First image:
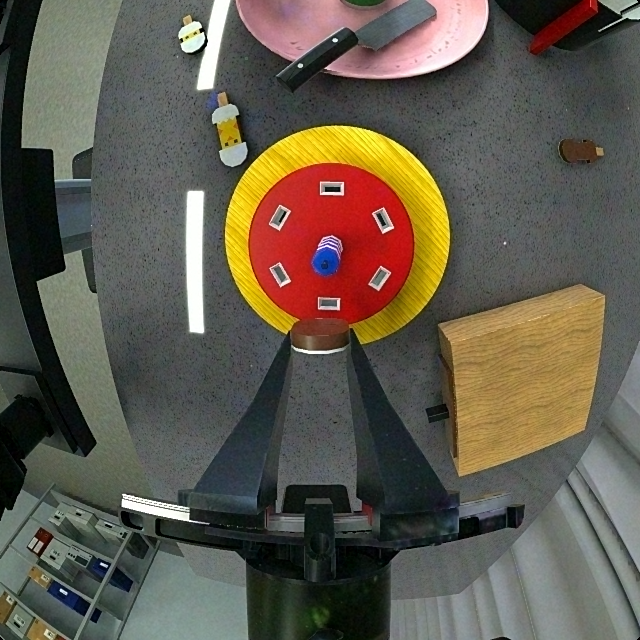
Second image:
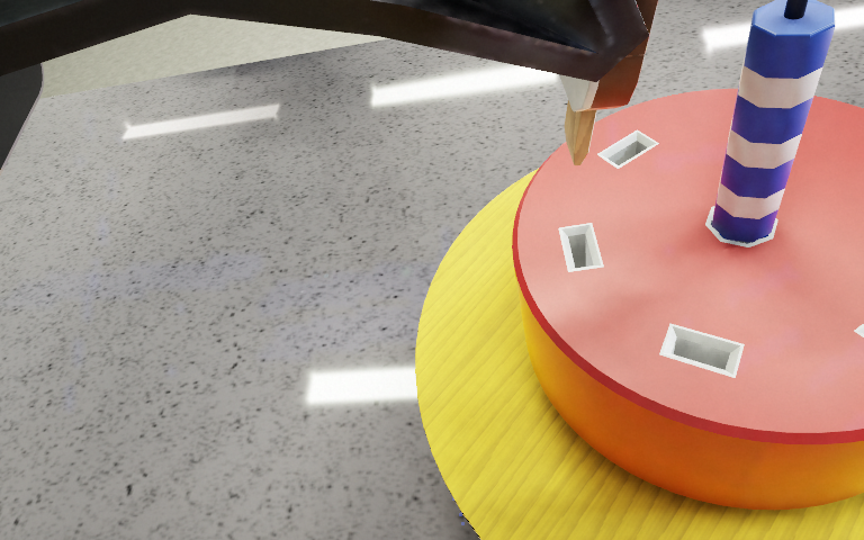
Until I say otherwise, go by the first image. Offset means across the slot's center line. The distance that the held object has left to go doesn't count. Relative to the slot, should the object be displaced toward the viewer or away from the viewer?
Toward the viewer
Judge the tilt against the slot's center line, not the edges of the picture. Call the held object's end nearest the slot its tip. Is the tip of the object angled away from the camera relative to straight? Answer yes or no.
yes
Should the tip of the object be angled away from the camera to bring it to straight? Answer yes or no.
no
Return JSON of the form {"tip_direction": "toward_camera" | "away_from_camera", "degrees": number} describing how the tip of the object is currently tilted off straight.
{"tip_direction": "away_from_camera", "degrees": 8.9}
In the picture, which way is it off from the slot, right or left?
left
